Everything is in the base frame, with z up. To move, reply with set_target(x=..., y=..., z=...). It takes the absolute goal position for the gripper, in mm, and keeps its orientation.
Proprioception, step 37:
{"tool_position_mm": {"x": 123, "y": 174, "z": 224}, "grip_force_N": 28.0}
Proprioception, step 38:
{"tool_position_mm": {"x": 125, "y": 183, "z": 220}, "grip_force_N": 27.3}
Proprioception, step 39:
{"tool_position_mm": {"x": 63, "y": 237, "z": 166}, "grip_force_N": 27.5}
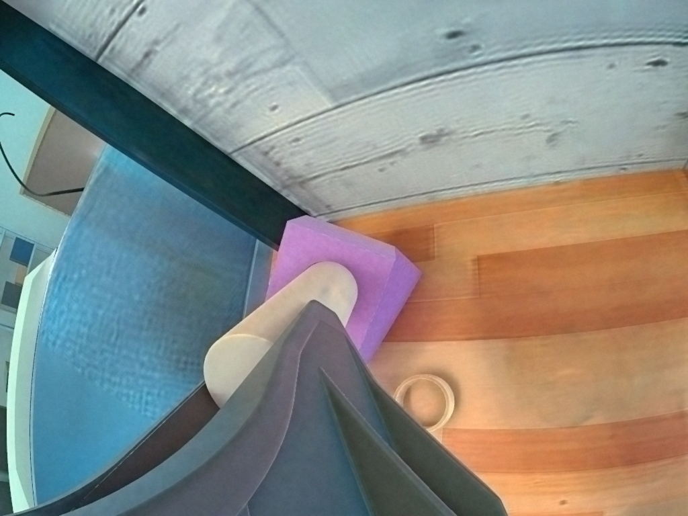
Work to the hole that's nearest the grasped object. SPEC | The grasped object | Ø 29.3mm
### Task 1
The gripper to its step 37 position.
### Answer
set_target(x=123, y=174, z=224)
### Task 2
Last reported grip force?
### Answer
27.5 N
